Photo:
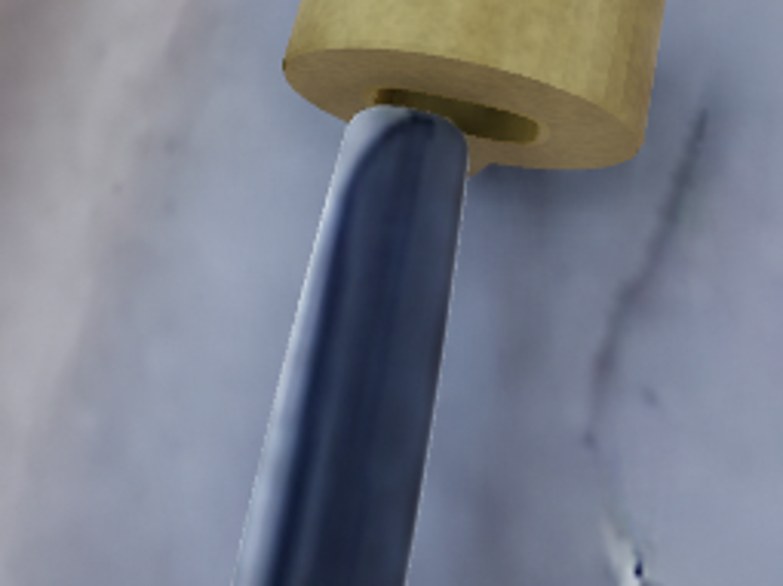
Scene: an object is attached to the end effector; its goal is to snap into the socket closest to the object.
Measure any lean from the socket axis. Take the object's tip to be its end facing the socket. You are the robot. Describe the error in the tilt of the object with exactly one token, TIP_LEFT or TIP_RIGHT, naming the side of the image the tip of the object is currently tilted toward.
TIP_LEFT
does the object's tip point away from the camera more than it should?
yes
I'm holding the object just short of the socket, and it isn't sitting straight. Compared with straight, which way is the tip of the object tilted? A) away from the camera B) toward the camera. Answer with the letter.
A
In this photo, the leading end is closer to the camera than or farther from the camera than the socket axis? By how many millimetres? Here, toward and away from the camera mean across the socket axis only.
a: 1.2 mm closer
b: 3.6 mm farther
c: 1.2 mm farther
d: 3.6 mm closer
d
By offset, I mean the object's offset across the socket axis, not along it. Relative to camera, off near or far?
Near
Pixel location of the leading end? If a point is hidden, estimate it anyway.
(413, 112)
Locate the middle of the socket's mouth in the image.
(453, 116)
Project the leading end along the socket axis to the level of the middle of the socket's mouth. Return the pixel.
(417, 98)
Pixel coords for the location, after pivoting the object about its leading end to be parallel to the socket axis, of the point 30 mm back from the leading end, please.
(340, 424)
